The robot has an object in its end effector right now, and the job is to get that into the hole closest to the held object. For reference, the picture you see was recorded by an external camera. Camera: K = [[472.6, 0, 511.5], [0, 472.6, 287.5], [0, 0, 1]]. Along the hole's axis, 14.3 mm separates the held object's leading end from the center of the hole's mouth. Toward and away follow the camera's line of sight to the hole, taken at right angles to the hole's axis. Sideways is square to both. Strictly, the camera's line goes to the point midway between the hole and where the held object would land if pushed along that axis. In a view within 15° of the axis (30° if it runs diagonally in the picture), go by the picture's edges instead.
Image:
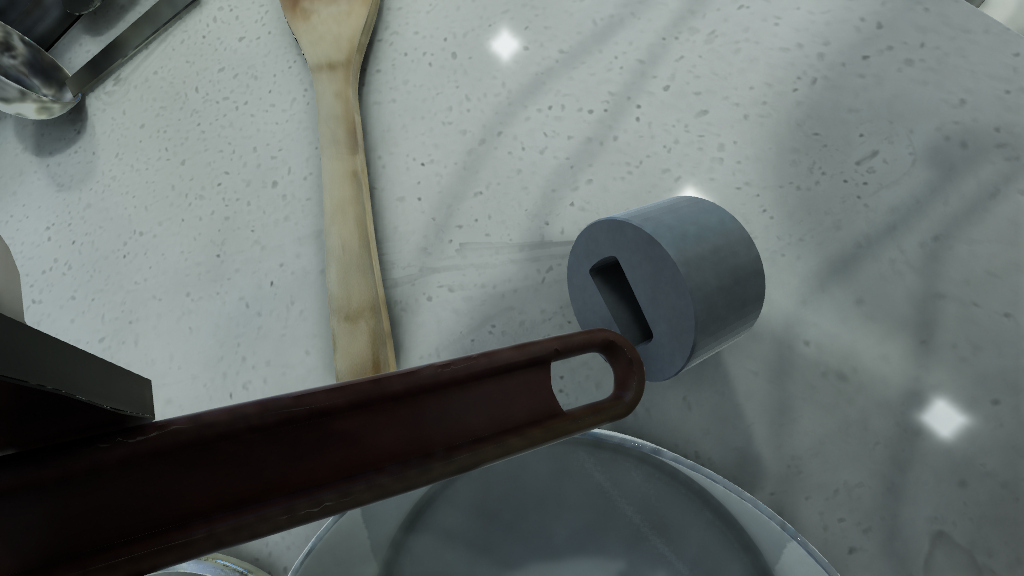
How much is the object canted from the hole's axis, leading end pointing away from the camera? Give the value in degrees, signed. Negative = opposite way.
0
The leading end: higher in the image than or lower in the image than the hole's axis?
Lower
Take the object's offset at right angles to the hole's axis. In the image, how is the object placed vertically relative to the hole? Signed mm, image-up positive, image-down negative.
-15.2 mm
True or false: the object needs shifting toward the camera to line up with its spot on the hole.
False
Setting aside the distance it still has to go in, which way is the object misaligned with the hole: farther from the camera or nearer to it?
Nearer
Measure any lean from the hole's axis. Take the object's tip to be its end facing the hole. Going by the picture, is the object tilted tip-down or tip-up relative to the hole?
tip-down
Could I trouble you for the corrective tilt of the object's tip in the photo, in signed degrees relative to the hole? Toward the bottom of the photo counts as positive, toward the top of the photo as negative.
-10°
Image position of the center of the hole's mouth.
(621, 302)
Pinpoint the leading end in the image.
(636, 364)
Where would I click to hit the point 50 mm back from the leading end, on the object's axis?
(423, 420)
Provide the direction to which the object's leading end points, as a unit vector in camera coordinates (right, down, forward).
[0.89, -0.13, 0.44]
